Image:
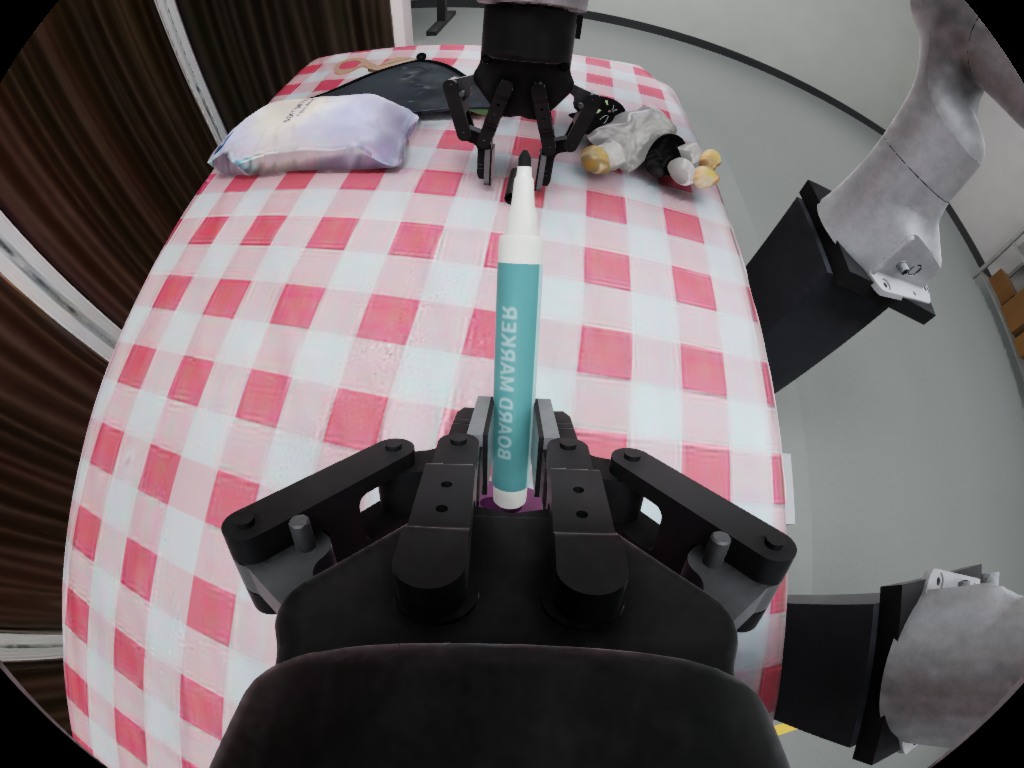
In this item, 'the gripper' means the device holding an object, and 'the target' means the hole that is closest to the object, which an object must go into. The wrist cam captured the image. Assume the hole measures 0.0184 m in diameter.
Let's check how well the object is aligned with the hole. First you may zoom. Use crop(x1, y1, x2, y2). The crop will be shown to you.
crop(410, 350, 590, 530)
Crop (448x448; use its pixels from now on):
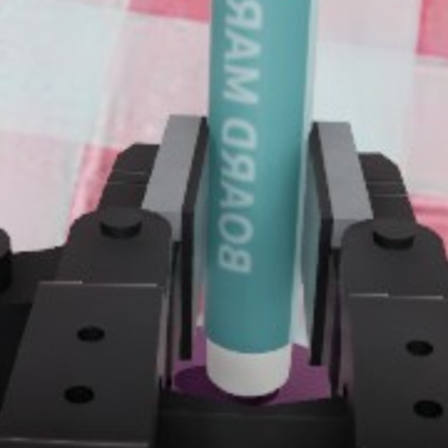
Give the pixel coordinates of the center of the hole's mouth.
(226, 385)
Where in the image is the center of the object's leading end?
(247, 375)
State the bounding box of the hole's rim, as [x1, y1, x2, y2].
[173, 365, 278, 406]
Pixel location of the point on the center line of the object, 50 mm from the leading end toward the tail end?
(260, 100)
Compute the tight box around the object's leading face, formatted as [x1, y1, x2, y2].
[207, 352, 288, 399]
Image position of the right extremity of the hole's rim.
(278, 391)
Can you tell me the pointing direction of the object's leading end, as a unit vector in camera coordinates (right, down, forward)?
[-0.04, 0.94, 0.33]
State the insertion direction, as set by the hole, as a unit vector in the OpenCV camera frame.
[-0.12, 0.99, 0.09]
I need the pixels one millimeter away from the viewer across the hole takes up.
2.2
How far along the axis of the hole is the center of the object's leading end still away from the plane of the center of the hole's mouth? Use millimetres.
3.4 mm
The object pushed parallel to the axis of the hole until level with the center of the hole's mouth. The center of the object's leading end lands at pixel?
(245, 393)
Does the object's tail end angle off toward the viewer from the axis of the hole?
yes
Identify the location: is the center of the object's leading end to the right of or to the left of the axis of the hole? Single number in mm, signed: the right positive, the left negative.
3.5
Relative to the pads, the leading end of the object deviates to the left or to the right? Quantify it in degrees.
0 deg
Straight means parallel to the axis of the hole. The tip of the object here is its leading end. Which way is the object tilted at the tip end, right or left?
Right
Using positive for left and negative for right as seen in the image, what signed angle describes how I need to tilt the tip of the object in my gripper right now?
4°
